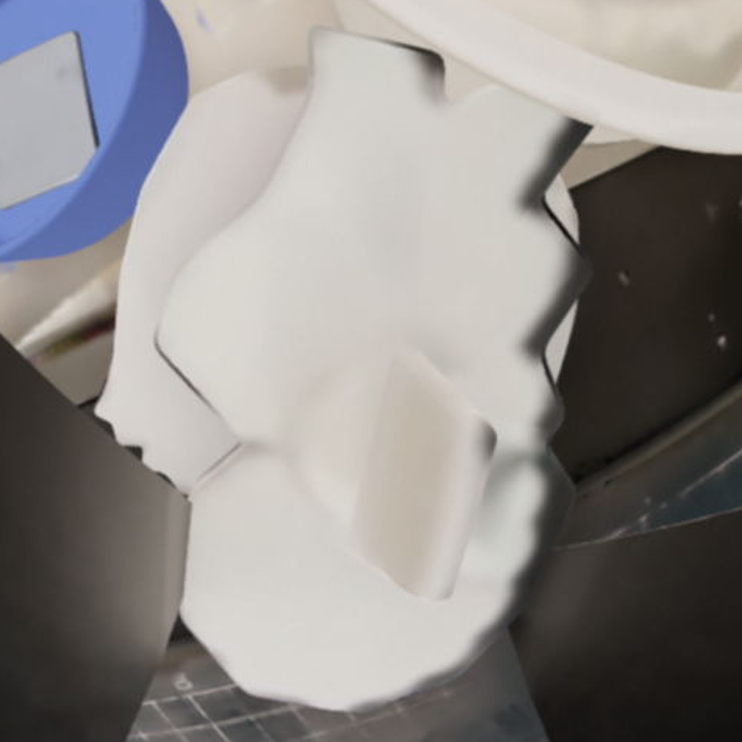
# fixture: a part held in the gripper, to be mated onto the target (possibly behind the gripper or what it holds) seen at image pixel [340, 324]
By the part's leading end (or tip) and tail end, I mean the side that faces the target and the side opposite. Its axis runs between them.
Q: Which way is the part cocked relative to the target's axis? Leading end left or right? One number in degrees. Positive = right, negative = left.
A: -1.1
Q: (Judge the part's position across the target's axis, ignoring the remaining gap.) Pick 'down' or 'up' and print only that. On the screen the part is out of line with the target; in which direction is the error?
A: down
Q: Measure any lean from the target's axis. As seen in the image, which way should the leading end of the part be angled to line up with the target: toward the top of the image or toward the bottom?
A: bottom
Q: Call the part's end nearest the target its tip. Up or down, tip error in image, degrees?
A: Up 5.2°
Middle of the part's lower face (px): (373, 430)
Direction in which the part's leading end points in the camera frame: [-0.04, -0.06, 1.00]
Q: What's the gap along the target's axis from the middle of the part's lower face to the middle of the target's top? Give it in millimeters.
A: Unclear from nearly end-on: roughly 26 to 37 mm. A look from the side would help.
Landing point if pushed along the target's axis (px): (368, 376)
